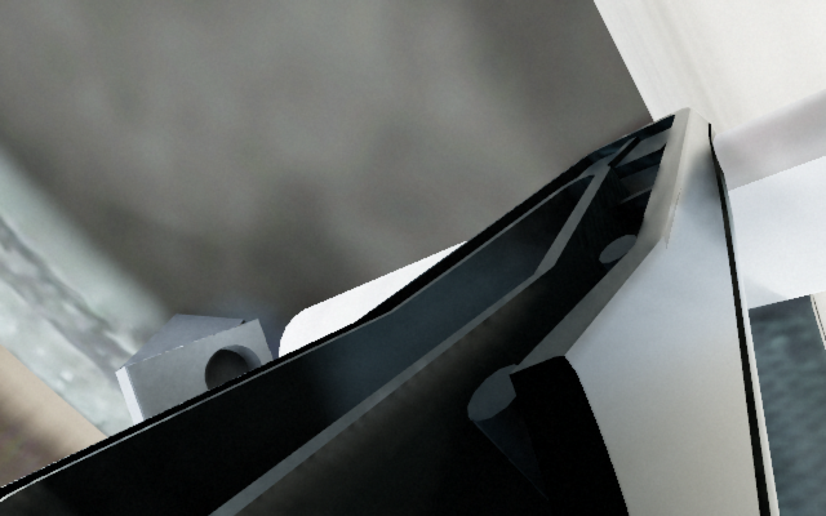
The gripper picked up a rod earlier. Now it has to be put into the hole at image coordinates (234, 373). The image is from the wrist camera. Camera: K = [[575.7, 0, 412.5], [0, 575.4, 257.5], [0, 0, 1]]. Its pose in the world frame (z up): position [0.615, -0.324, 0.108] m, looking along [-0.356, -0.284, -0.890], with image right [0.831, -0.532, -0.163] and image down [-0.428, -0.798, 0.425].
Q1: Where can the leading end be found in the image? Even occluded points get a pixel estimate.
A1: (326, 355)
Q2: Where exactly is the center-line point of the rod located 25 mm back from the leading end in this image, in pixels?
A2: (382, 337)
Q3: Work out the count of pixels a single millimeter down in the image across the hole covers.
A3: 2.2
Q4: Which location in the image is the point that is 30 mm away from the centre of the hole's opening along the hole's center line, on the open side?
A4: (253, 369)
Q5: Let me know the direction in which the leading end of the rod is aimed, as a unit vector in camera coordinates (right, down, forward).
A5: [-0.55, 0.28, 0.79]
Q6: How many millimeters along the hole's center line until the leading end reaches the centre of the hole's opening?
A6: Unclear when looking along the axis: roughly 131 to 160 mm. A look from the side would help.
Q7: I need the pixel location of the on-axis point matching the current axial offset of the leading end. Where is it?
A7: (391, 336)
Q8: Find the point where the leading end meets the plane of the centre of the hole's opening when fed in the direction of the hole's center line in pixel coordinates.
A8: (194, 385)
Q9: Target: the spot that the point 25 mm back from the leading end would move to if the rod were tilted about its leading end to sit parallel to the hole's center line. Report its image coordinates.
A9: (377, 344)
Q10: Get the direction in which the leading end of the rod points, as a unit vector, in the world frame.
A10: [-0.86, -0.15, -0.50]
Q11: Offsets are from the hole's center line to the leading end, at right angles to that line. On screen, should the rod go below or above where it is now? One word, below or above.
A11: above
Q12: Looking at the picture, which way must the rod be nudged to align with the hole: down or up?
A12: Up
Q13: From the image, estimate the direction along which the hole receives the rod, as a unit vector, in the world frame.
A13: [-0.82, -0.14, -0.55]
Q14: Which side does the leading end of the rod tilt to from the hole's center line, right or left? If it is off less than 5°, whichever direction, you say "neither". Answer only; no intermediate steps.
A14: neither
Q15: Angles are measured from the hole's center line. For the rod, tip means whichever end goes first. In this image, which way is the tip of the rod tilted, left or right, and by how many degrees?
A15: Left, 2.2 degrees
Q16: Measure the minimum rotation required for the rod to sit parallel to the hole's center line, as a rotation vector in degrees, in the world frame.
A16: [1, -4, 0]
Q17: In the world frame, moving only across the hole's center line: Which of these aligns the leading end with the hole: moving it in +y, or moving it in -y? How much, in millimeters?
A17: 8.0 mm -y
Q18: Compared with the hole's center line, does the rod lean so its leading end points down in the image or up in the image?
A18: down
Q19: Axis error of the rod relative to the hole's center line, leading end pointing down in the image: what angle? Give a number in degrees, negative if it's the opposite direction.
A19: +3.2
